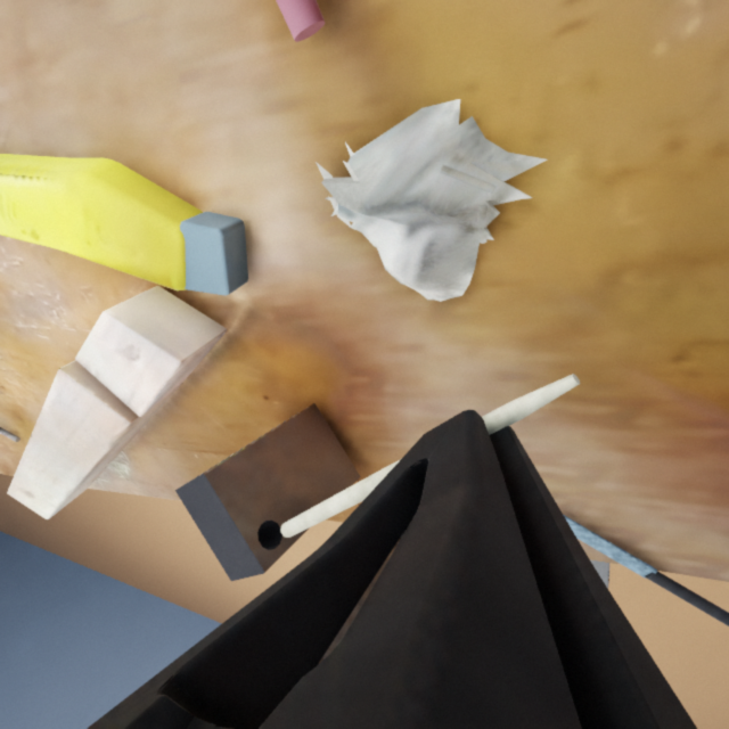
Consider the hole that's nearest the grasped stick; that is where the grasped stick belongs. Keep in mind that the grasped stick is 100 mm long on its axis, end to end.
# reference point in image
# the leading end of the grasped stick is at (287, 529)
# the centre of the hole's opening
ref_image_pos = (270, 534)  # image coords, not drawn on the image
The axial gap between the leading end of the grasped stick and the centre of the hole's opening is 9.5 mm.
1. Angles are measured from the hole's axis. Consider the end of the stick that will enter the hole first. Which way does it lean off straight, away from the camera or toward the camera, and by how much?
Away from the camera, 3°
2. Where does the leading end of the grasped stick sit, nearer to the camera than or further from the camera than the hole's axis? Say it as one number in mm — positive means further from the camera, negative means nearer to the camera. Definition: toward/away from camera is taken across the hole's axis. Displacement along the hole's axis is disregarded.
0.3
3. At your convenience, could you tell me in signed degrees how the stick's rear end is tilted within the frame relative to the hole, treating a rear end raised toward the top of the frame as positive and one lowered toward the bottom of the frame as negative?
+5°
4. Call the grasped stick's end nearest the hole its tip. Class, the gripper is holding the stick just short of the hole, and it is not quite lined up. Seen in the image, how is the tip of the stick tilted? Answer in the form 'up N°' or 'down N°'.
down 5°
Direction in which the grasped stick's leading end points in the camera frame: [-0.61, 0.50, 0.62]
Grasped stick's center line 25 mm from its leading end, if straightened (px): (337, 513)
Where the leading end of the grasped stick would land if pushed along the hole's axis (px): (271, 535)
